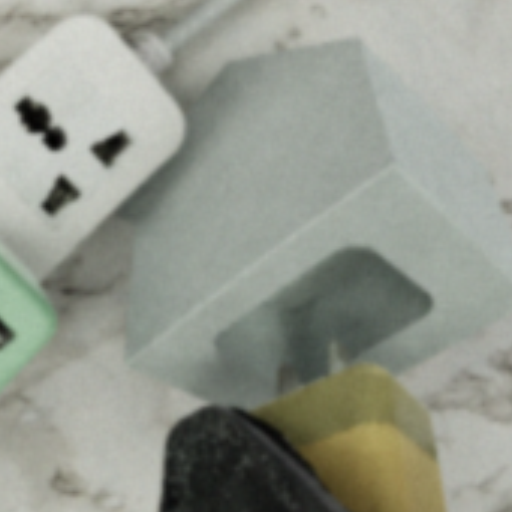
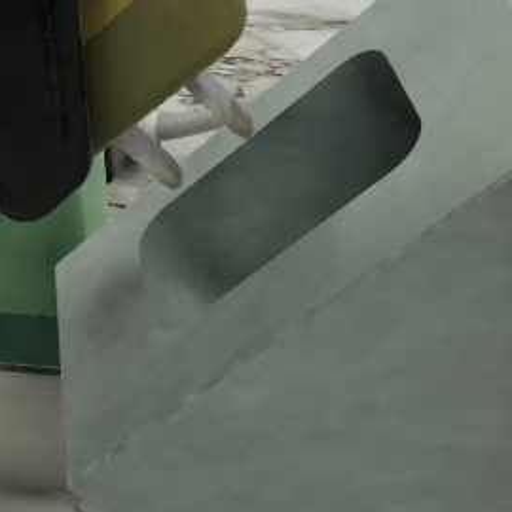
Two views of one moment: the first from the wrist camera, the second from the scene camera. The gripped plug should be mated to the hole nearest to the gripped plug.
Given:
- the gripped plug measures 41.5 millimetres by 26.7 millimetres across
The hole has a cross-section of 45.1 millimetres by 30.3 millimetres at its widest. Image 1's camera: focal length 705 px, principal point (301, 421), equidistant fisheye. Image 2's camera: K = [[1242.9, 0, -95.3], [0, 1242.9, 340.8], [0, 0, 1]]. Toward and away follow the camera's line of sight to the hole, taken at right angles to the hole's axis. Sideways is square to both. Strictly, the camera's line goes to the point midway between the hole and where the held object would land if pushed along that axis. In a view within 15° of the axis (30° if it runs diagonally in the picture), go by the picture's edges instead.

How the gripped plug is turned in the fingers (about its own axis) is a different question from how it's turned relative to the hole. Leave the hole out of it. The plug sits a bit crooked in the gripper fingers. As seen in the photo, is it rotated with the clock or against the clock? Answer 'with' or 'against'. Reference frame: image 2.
with
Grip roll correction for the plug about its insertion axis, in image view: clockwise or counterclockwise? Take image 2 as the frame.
counterclockwise
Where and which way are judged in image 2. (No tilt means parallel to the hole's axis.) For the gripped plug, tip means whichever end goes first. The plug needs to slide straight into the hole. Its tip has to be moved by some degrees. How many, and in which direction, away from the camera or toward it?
2 degrees, away from the camera.
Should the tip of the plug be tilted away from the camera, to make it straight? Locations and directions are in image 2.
Yes
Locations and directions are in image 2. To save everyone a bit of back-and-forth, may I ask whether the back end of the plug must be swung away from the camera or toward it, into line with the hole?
Toward
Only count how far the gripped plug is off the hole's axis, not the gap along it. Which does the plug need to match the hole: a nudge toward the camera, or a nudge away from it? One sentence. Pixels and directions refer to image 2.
It needs a nudge toward the camera.
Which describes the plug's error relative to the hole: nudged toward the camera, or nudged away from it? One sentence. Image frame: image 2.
It's nudged away from the camera.
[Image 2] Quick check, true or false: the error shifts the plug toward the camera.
False
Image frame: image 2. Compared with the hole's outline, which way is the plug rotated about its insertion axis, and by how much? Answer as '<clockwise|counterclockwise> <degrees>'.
clockwise 8
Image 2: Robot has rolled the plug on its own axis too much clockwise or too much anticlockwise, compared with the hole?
clockwise
